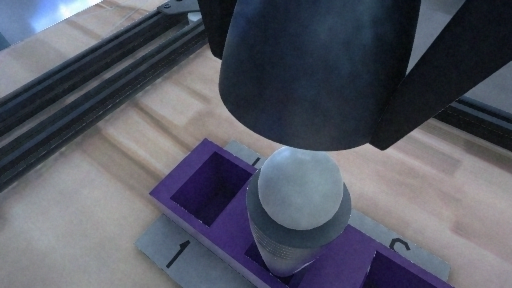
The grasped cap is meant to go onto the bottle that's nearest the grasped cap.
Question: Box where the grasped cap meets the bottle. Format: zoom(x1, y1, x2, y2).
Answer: zoom(180, 0, 430, 250)
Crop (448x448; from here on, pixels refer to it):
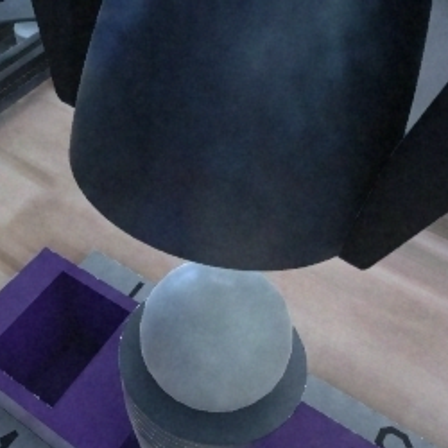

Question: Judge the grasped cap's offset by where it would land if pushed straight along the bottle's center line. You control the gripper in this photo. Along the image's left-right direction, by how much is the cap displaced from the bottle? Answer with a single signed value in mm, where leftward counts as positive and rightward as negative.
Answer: +4.0 mm

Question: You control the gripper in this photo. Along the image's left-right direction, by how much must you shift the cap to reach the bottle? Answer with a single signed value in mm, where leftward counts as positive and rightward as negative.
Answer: -4.0 mm

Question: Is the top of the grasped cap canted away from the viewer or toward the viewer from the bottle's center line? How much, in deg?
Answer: 9 degrees away
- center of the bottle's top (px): [222, 292]
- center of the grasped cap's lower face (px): [221, 160]
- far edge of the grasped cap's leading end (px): [234, 91]
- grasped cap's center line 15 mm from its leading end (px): [248, 63]
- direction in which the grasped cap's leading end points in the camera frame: [-0.11, 0.69, 0.71]

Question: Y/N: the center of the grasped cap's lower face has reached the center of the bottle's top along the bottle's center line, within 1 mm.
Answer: no
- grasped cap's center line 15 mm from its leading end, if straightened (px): [234, 71]
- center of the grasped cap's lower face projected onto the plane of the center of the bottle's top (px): [203, 283]
